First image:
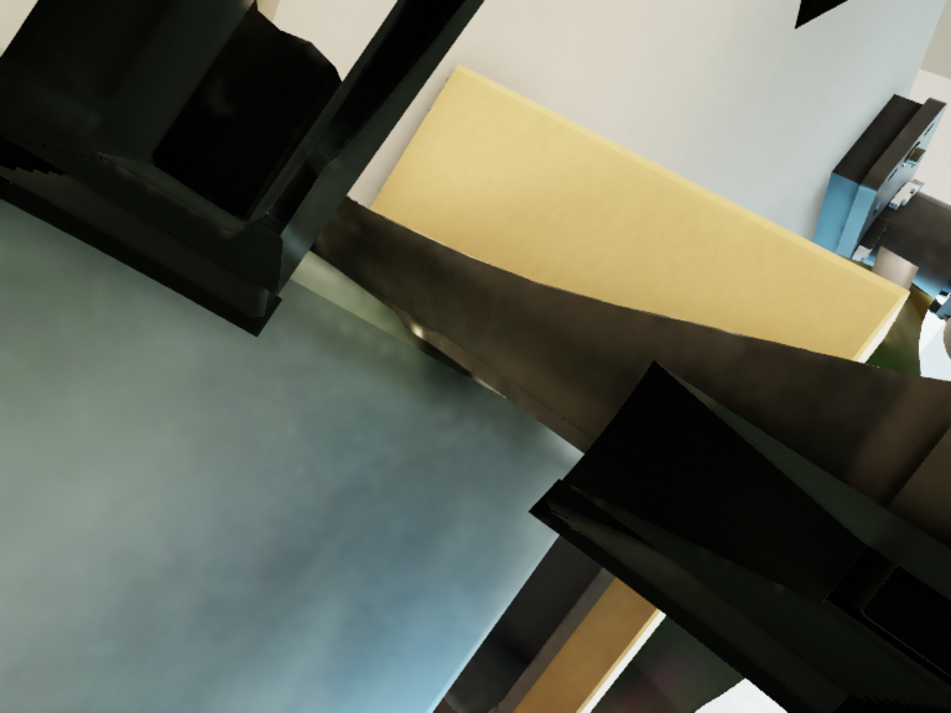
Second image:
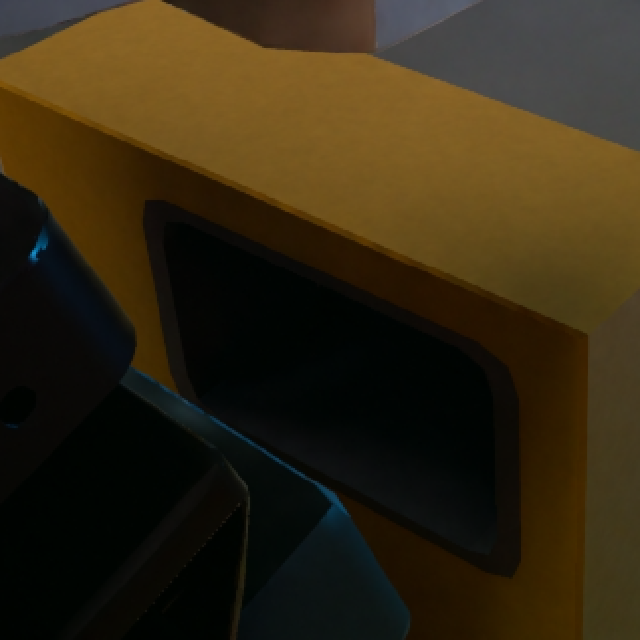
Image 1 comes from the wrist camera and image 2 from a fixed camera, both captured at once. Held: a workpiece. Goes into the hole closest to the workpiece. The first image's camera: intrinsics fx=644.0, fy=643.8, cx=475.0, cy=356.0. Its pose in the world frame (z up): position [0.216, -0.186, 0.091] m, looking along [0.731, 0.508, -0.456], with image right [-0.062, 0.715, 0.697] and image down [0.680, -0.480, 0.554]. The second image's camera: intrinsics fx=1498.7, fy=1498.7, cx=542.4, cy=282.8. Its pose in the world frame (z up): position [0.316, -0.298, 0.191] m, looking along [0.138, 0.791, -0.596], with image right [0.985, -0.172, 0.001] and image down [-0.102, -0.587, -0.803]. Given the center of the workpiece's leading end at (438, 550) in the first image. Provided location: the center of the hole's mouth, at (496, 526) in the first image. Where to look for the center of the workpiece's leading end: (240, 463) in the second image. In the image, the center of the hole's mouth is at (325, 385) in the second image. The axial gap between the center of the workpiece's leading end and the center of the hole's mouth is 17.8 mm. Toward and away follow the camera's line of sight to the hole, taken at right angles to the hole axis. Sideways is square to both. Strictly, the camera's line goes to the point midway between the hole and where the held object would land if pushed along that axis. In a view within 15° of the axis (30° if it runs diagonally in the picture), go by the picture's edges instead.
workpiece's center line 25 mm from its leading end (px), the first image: (295, 516)
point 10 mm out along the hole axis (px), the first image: (468, 532)
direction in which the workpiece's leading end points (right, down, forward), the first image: [0.62, 0.37, 0.69]
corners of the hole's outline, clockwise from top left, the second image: (157, 210), (492, 363), (497, 566), (192, 403)
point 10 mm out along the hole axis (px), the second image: (273, 427)
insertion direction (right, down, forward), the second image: [0.58, -0.49, 0.66]
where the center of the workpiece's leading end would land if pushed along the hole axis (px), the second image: (335, 387)
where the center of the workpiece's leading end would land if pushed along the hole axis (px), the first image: (492, 537)
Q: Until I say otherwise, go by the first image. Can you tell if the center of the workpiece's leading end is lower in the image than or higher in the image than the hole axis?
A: lower
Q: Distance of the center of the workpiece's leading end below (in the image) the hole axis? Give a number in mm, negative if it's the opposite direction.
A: 1.6
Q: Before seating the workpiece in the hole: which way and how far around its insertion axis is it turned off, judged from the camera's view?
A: counterclockwise 2°
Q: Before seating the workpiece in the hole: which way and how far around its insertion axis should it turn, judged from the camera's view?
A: clockwise 2°
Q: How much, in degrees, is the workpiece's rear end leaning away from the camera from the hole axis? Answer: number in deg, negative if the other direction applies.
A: 8
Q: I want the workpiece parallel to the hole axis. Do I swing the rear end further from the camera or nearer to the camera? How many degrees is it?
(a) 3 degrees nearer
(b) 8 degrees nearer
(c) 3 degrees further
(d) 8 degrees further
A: b
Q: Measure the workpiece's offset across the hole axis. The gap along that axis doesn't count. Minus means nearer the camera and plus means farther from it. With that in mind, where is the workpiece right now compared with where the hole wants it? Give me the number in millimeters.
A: +1.1 mm
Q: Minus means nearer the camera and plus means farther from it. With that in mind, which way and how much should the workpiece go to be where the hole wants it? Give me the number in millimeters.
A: -1.1 mm
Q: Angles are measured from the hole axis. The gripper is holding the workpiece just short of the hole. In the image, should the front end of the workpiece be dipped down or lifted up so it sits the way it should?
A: up
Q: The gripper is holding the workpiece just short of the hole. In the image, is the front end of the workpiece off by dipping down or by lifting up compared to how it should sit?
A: down
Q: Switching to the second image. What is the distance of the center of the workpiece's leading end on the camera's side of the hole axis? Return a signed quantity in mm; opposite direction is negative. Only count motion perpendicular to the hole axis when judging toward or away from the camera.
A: 1.7
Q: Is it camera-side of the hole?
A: Yes.
